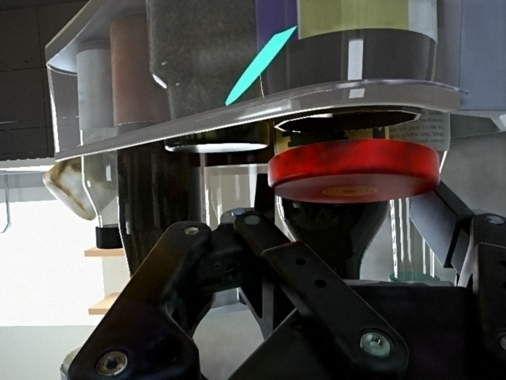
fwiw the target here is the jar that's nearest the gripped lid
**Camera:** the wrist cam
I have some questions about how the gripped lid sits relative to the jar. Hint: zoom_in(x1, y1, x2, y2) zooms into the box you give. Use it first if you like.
zoom_in(220, 0, 490, 270)
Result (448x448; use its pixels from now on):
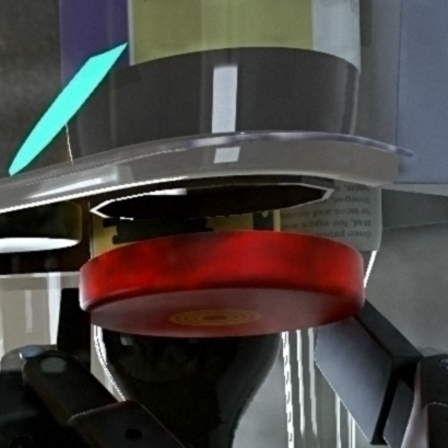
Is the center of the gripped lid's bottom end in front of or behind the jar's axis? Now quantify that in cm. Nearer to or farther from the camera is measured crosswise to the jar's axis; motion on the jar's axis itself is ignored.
Can't tell exactly from this view: somewhere between 1.20 cm in front and 0.20 cm in front. I'd look again from closer, or from another side.
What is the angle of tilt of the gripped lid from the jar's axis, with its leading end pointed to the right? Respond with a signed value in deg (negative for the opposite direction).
0
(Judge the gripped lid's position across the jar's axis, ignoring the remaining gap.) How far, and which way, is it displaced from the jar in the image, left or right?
0.8 mm right
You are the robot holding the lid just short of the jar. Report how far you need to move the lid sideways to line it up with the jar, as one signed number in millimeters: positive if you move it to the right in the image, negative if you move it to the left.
-0.8 mm
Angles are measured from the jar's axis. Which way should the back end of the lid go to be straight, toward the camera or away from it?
Away from the camera, by 13°.
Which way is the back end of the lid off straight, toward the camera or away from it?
Toward the camera, by 13°.
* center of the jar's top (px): x=207, y=205
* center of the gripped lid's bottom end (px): x=213, y=272
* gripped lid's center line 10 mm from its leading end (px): x=214, y=313
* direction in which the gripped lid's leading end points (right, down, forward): [0.01, -0.98, 0.19]
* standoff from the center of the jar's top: 1.64 cm
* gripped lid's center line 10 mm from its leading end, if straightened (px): x=214, y=314
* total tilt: 13 degrees
